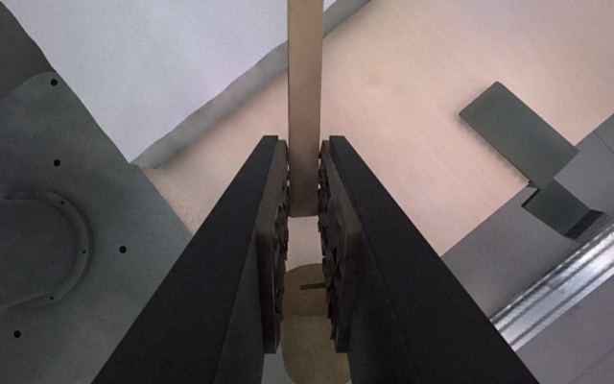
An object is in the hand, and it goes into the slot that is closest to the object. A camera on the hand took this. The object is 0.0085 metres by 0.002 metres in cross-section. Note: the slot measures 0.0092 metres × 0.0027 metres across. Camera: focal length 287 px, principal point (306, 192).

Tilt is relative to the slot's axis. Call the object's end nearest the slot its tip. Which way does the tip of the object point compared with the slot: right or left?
Left
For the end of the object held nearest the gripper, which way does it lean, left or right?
right
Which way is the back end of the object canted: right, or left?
It's canted right.
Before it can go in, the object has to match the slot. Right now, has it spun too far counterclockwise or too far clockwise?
counterclockwise
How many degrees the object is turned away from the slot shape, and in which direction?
8° counterclockwise
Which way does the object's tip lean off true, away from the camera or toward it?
Away
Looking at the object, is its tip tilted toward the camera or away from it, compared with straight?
away
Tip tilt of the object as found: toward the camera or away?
As found, the tip is tilted 2° away from the camera.
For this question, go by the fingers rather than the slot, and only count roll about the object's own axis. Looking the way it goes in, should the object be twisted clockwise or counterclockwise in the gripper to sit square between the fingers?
It should be twisted clockwise in the gripper.
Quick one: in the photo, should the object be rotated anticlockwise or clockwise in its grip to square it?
It should be rotated clockwise in its grip.
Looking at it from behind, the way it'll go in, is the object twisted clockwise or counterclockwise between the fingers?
counterclockwise
